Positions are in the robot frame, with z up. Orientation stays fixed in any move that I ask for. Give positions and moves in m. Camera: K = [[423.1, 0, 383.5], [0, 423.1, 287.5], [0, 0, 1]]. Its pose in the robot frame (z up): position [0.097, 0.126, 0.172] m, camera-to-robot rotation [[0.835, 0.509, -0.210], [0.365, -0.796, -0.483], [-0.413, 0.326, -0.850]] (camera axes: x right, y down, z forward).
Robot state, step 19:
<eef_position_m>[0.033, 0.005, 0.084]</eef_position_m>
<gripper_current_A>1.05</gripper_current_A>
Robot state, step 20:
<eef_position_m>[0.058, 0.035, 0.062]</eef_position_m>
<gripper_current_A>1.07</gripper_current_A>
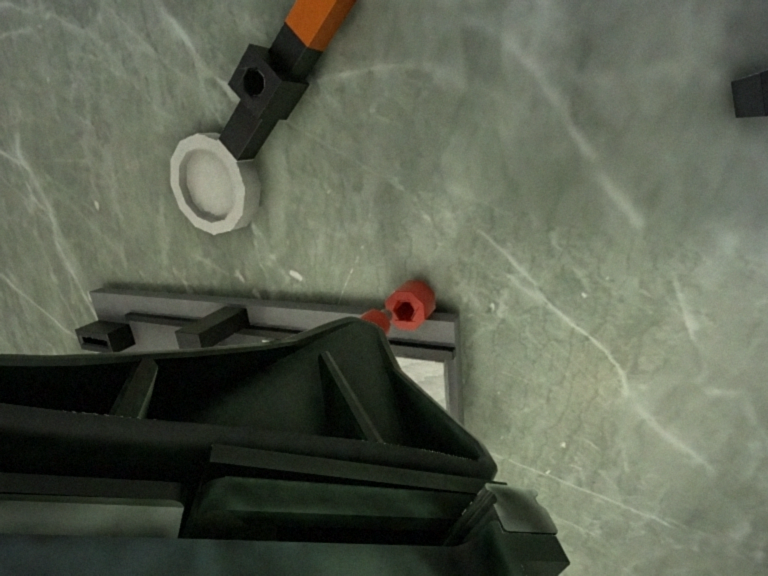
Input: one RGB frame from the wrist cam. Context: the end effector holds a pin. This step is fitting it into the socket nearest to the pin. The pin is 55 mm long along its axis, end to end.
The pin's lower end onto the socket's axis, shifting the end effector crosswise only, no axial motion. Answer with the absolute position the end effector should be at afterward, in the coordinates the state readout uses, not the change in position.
[0.063, 0.037, 0.062]

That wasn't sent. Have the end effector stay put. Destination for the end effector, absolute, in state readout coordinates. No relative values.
[0.058, 0.035, 0.062]
